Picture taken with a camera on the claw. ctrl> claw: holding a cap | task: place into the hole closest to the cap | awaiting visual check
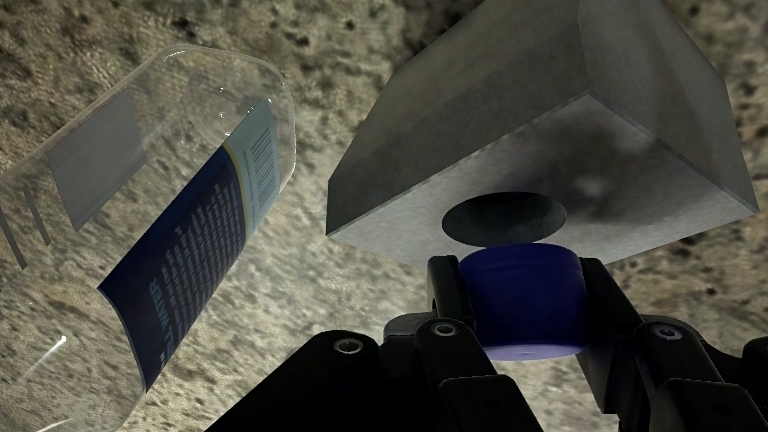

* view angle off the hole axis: 63°
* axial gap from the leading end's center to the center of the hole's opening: 0.0111 m
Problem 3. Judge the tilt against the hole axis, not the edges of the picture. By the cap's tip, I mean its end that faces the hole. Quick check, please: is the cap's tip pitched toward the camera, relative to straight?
Yes
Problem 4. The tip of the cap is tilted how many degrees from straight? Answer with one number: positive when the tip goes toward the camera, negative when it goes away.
+7°
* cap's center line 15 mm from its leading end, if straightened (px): [522, 317]
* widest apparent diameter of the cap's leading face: 121 px
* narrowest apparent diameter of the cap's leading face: 33 px
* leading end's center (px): [516, 259]
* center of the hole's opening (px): [503, 222]
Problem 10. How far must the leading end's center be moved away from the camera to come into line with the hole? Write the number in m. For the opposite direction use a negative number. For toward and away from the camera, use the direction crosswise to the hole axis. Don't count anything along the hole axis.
0.0007
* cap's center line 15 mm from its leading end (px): [522, 318]
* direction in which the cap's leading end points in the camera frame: [-0.02, -0.93, 0.35]
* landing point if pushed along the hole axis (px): [512, 220]
